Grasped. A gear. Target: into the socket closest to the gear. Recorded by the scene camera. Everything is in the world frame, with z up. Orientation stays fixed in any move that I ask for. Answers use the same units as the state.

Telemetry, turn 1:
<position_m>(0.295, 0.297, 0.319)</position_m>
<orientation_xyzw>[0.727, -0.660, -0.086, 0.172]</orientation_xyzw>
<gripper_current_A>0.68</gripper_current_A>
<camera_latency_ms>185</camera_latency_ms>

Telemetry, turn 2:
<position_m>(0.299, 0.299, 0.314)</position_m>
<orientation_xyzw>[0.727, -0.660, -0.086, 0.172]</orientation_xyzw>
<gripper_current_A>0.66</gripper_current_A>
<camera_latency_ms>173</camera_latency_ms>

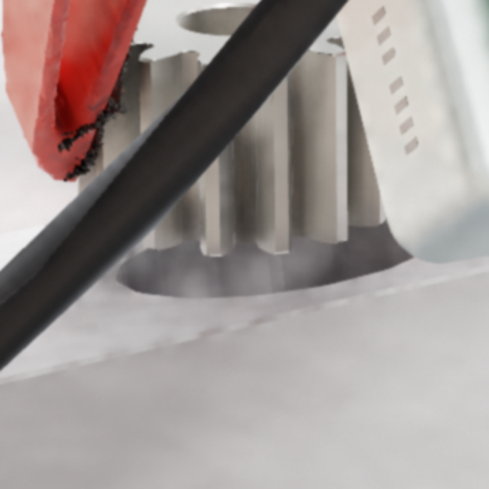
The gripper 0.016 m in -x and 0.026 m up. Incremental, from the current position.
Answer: (-0.016, 0.000, 0.026)
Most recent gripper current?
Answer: 0.66 A
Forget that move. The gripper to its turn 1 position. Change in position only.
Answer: (-0.004, -0.002, 0.005)
